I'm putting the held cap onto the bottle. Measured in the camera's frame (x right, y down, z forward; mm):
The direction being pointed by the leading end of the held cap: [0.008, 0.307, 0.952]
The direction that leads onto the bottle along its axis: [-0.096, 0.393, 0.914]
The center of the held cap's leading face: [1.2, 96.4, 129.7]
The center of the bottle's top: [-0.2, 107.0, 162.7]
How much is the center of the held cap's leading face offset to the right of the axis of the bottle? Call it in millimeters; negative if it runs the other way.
-2.0
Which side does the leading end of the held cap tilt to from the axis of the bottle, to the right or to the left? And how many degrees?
6° right
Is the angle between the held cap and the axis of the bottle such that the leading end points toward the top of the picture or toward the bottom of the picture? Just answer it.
up
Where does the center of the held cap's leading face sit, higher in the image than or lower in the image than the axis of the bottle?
lower
